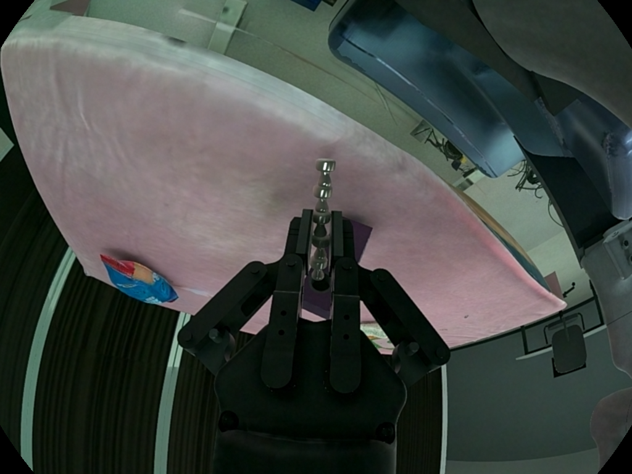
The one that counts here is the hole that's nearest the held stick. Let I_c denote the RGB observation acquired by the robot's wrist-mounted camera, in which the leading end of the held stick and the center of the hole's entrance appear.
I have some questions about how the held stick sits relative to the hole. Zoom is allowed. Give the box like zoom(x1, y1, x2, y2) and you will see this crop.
zoom(260, 200, 400, 340)
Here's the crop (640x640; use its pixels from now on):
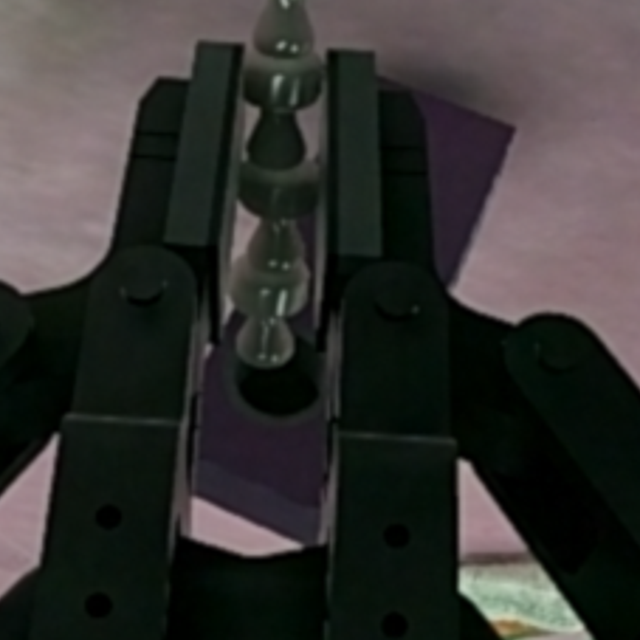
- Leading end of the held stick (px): (264, 355)
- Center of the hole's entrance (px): (280, 373)
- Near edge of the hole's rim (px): (277, 416)
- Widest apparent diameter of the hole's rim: 92 px
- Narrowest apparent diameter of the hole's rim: 83 px
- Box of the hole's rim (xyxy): [233, 332, 326, 416]
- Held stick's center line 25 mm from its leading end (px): (272, 212)
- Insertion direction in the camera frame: [-0.01, 0.56, 0.83]
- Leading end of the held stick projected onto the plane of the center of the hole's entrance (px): (260, 443)

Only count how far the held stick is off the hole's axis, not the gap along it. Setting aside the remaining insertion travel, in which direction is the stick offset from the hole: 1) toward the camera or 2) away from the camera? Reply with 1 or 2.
1

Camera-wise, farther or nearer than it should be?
Nearer

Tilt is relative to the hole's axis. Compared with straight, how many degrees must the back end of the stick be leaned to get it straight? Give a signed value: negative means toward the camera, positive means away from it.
-31.3°
